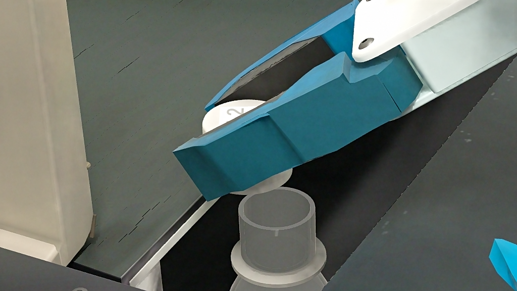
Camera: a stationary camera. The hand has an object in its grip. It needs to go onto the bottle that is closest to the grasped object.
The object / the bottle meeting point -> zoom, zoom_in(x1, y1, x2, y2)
zoom_in(130, 81, 340, 291)
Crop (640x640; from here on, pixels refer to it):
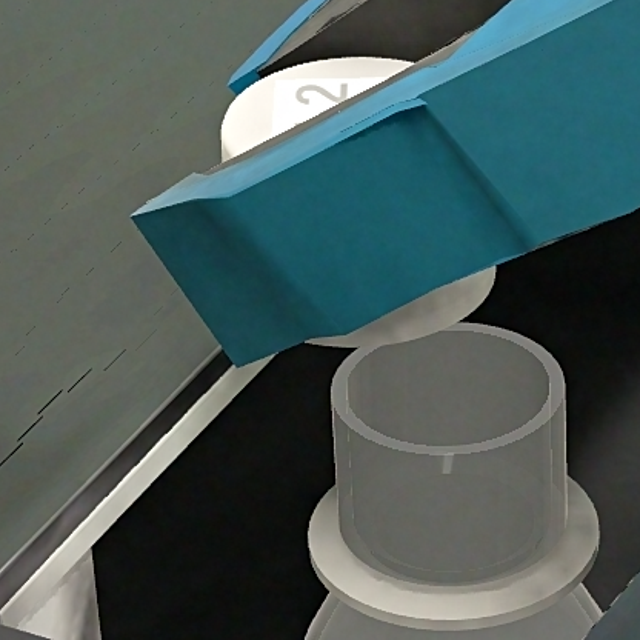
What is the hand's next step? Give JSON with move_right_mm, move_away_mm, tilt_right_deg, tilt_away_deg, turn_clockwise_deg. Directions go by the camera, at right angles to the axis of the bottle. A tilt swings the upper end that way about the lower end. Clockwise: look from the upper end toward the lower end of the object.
{"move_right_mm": 12.4, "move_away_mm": -18.8, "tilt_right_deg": -1, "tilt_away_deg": 0, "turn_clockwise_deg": 0}
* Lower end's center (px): [360, 271]
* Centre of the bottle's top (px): [447, 386]
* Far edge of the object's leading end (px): [358, 201]
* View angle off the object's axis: 58°
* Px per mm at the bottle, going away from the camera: 3.8
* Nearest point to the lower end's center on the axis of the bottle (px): [445, 336]
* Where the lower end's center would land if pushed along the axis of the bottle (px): [362, 321]
